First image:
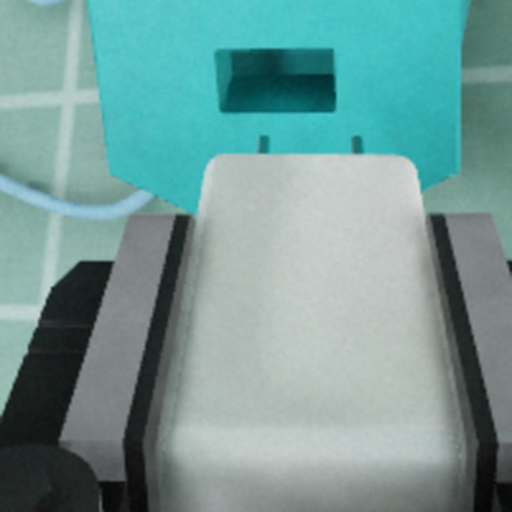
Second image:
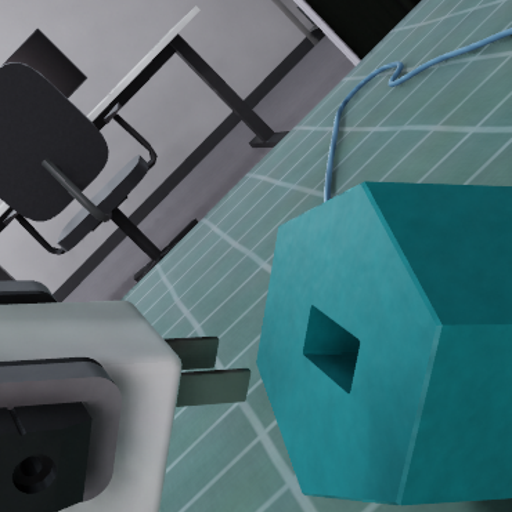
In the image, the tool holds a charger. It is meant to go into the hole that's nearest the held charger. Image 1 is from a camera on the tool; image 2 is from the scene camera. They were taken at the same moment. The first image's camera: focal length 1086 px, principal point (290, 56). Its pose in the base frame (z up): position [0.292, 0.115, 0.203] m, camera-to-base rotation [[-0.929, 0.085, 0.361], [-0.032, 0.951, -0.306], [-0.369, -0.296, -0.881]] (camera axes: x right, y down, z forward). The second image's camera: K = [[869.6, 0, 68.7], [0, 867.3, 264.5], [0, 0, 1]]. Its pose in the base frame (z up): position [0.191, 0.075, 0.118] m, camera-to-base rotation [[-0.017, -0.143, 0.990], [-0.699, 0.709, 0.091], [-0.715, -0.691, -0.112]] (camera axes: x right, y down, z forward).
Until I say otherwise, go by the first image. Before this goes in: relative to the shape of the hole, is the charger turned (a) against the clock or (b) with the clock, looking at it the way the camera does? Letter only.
b
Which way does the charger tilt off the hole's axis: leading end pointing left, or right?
left
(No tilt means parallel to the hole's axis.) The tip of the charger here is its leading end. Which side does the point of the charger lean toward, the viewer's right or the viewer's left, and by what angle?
The viewer's left, 4°
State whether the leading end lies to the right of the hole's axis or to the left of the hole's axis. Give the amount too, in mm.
7.1 mm right
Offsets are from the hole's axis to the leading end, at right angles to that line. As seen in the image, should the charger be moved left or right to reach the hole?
Left
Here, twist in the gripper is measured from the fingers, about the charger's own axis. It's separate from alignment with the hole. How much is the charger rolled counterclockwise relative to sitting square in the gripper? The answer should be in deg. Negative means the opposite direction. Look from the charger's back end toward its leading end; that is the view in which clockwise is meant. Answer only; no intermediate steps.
-1
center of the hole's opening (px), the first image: (275, 81)
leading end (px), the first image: (310, 154)
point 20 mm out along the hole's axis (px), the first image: (261, 139)
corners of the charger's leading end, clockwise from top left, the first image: (258, 133), (362, 134), (361, 175), (259, 174)
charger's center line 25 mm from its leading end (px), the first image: (310, 257)
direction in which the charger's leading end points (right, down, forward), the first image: [0.02, -0.39, 0.92]
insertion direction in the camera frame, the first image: [0.09, -0.39, 0.92]
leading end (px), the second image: (231, 367)
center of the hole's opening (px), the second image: (329, 347)
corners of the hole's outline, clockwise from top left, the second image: (311, 304), (360, 340), (349, 395), (302, 353)
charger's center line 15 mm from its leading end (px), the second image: (155, 372)
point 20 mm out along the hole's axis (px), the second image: (235, 349)
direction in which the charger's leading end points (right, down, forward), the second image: [0.95, -0.02, 0.30]
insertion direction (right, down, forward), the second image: [0.97, 0.01, 0.24]
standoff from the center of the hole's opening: 23.9 mm
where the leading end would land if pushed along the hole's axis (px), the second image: (348, 365)
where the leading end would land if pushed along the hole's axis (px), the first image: (320, 83)
